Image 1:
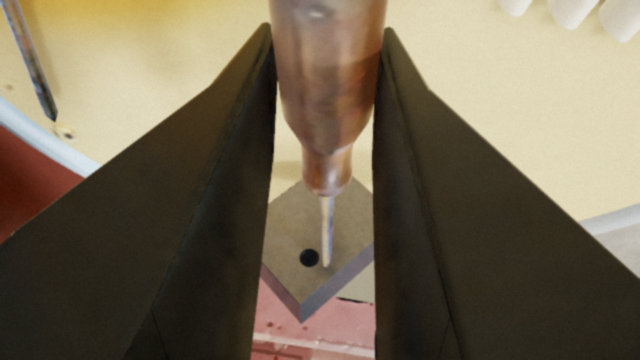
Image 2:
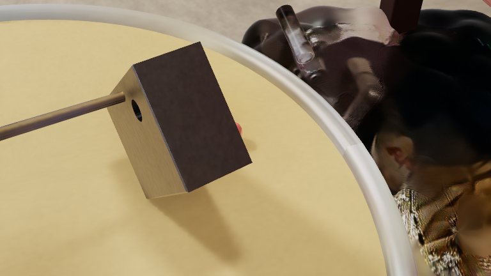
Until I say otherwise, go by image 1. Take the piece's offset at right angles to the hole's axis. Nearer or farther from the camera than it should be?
nearer
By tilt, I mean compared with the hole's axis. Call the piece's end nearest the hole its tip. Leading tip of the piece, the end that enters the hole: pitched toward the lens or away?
Away
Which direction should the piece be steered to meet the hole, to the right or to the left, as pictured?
It should be steered to the left.
